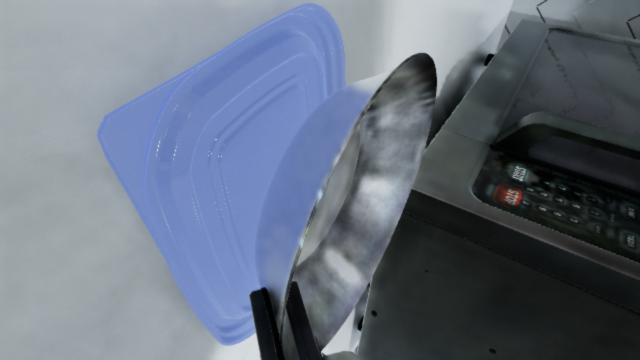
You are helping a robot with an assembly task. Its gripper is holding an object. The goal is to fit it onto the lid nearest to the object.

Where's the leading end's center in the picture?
x=318, y=190

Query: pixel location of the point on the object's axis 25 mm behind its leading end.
x=367, y=211

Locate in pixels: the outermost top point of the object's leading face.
x=360, y=98

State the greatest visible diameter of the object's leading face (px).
212 px

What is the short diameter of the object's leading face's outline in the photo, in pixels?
82 px

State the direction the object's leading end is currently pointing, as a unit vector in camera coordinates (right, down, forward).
[-0.85, -0.36, 0.38]

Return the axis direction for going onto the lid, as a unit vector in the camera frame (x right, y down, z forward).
[-0.85, -0.36, 0.39]

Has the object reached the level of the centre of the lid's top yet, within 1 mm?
no

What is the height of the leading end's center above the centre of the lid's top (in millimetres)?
15.0 mm

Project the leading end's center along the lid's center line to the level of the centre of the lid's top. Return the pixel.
x=291, y=178

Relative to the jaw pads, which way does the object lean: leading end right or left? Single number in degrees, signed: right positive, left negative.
-40
